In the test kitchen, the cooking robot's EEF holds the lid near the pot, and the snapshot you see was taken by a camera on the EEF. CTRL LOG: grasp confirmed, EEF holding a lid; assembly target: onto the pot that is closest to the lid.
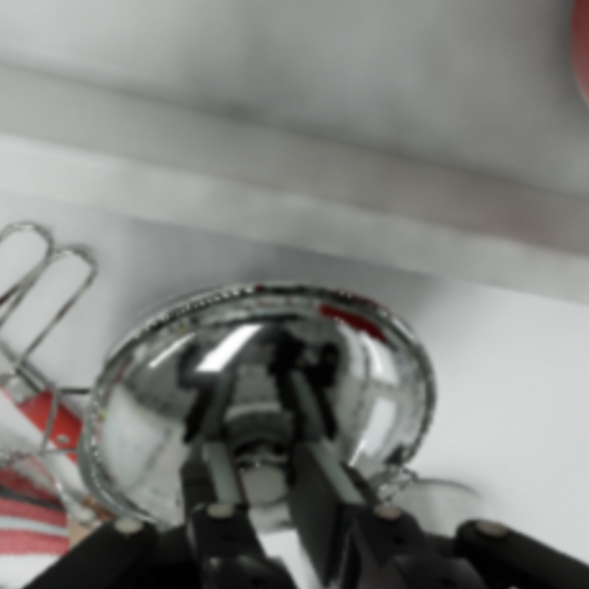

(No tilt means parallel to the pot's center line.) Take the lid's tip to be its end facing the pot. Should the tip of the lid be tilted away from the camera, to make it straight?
No
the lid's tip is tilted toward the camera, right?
no
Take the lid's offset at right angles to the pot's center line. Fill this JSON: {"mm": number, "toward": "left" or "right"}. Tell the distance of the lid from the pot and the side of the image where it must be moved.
{"mm": 8.2, "toward": "left"}
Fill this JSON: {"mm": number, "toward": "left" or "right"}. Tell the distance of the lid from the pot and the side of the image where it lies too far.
{"mm": 8.2, "toward": "right"}
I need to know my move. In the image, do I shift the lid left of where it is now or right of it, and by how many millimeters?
Left of it, 8.2 mm
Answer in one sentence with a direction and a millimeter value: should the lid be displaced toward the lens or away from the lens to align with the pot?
It should be displaced 28.9 mm away from the lens.
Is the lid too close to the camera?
Yes.
